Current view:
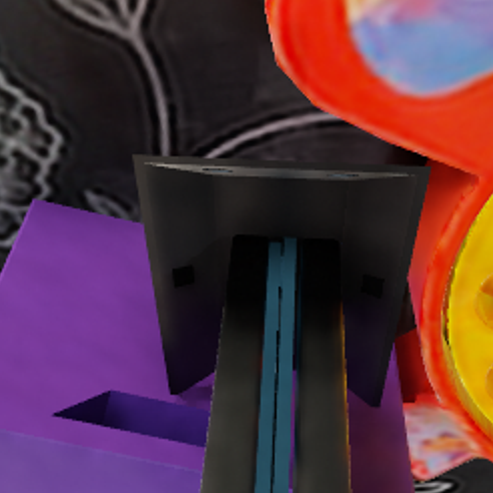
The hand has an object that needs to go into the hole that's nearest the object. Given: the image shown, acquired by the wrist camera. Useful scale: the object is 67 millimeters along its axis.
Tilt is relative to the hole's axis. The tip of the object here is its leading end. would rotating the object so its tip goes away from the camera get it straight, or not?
no
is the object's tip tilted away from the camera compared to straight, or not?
yes
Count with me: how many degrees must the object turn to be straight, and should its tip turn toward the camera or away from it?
15 degrees, toward the camera.
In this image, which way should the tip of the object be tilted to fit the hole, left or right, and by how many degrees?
Left, 12 degrees
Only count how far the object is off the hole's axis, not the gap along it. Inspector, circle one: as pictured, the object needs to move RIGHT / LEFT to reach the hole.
Left
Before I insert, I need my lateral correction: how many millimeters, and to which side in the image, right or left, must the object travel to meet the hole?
18 mm, left
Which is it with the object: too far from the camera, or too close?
Too far from the camera, 13 mm.
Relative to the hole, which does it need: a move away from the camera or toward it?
toward
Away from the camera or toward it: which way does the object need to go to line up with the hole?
toward
